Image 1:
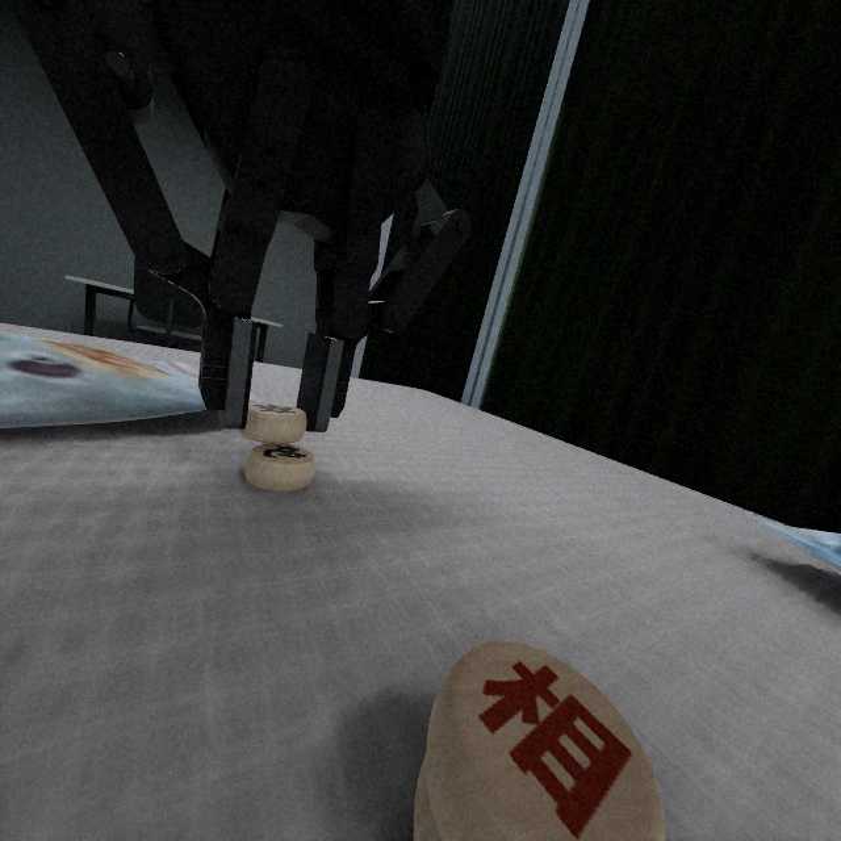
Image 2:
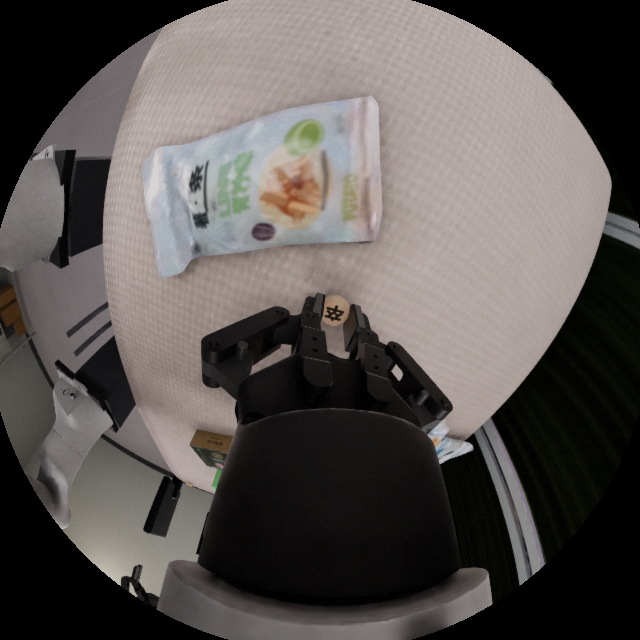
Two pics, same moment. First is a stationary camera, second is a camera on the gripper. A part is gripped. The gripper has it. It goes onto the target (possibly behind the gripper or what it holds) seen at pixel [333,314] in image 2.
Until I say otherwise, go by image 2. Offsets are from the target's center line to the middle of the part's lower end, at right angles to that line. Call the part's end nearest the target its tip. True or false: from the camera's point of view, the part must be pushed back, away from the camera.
True
